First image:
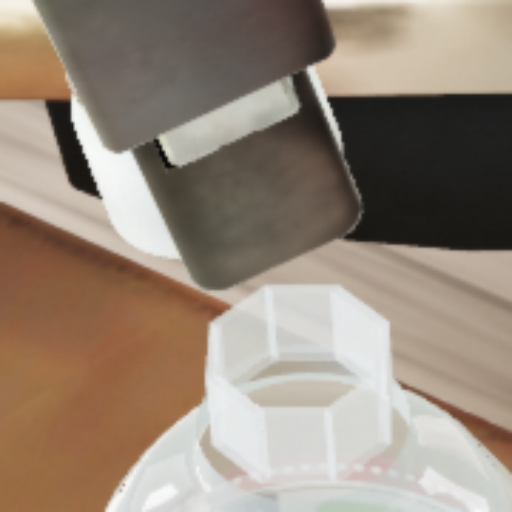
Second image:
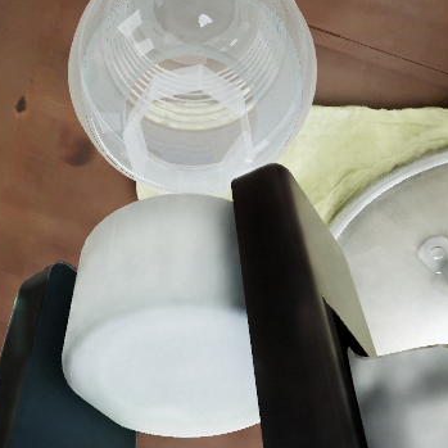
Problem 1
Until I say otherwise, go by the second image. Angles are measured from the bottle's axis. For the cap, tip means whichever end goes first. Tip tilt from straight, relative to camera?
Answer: 13° toward the camera.
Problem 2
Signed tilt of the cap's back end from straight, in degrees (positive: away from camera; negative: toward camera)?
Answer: +13°
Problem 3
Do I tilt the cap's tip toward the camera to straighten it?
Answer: No.
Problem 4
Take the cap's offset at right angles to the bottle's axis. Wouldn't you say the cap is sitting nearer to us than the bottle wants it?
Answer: No
